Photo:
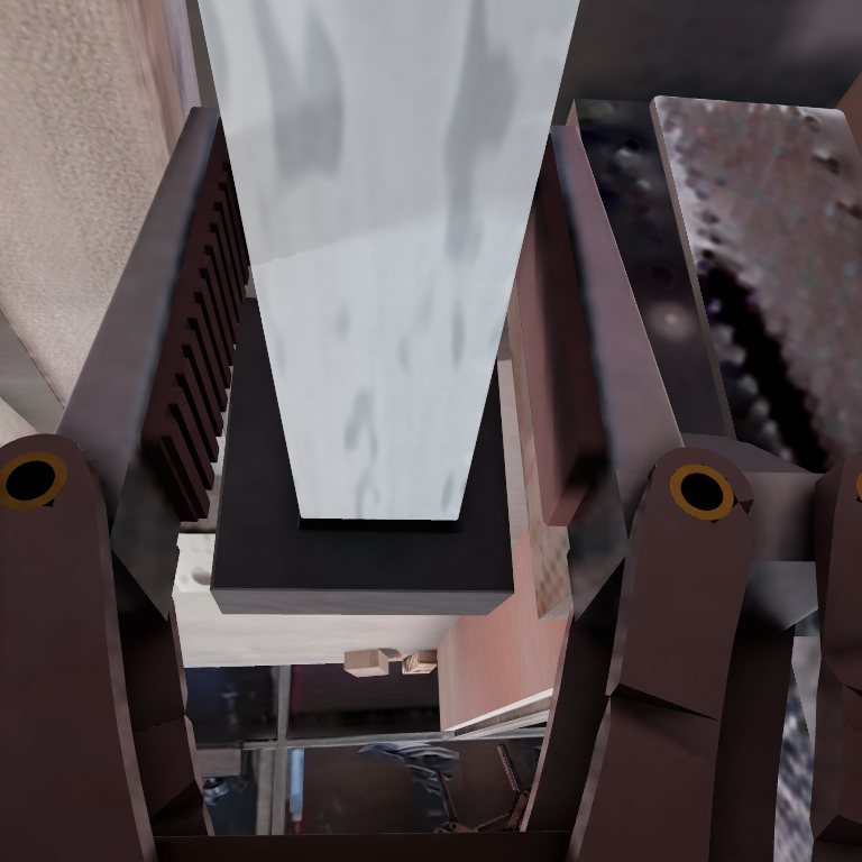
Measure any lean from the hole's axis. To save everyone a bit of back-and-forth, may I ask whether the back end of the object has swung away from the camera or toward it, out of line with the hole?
Away
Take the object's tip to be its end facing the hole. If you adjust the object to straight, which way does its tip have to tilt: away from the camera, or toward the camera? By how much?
Away from the camera, 6 degrees
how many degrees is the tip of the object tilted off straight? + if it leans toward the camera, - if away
+6°
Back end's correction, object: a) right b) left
a
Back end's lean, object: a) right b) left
b
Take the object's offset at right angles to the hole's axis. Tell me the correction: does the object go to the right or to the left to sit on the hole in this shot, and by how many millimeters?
To the right, 0.7 millimeters
